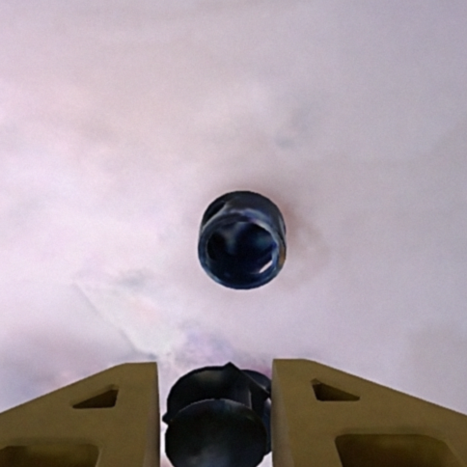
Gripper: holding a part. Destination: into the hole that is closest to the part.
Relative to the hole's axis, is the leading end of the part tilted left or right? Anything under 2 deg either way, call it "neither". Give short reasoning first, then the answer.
Leading end at (215, 403)
10 mm back along its center line: (216, 462)
If it were straight, that would be at (210, 463)
The difference has a component of 6.2 px right
At about 8.17 px/mm, that's 6.2 / 8.17 = 0.8 mm
Its tail end leans asin(0.8 / 10) = 5° that way, so its leading end points left
Answer: Left
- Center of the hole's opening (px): (241, 254)
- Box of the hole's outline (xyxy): [205, 222, 278, 285]
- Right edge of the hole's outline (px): (278, 257)
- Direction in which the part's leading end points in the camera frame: [-0.02, -0.39, 0.92]
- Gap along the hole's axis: 37.0 mm
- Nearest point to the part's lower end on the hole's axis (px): (234, 403)
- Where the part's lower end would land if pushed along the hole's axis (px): (227, 254)
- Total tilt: 4 deg
